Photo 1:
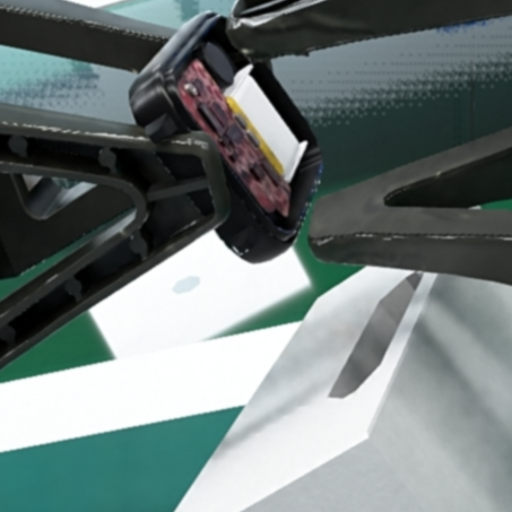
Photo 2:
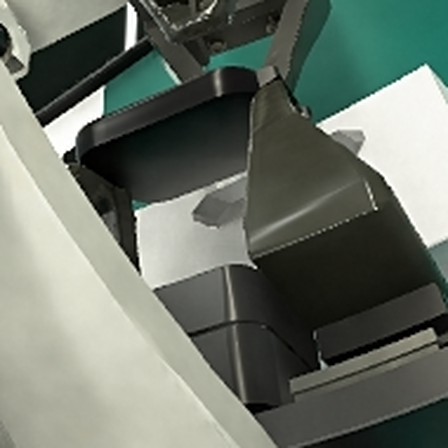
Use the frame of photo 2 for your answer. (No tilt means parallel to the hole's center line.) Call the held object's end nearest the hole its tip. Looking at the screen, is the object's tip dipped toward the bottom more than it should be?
Yes
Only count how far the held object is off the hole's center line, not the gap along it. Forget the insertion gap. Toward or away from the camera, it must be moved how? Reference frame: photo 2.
Toward the camera
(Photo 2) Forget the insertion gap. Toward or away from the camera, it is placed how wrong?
Too far away from the camera
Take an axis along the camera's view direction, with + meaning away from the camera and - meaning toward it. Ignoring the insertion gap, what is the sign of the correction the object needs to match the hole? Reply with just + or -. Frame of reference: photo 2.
-
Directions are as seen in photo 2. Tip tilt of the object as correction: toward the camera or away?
As correction, the tip should be tilted 3° toward the camera.
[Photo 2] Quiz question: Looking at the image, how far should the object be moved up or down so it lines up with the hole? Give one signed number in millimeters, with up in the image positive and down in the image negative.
+2.5 mm
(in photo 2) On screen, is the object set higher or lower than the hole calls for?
lower
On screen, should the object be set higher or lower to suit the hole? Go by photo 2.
higher
